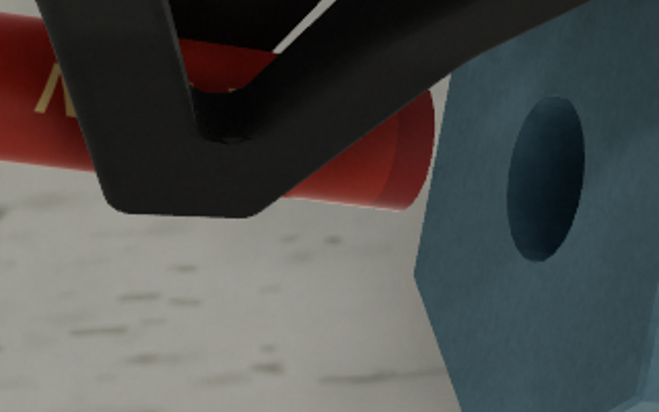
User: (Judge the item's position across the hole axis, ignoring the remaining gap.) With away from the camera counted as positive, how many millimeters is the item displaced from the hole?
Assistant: -4 mm

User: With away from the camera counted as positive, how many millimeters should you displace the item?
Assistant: 4 mm

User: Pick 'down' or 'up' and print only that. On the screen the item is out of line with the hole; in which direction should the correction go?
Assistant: down
